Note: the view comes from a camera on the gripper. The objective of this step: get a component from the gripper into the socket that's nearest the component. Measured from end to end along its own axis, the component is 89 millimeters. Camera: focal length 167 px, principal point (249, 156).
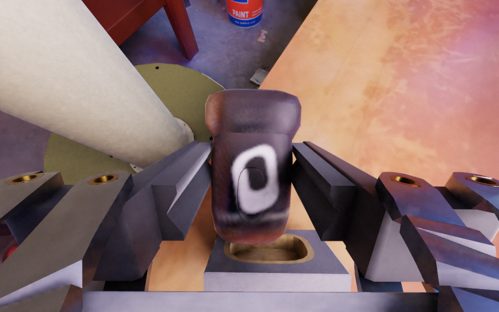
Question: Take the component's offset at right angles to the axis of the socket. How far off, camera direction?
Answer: 6.1 mm too far from the camera.

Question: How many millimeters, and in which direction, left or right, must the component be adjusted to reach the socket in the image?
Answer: 11.3 mm, right
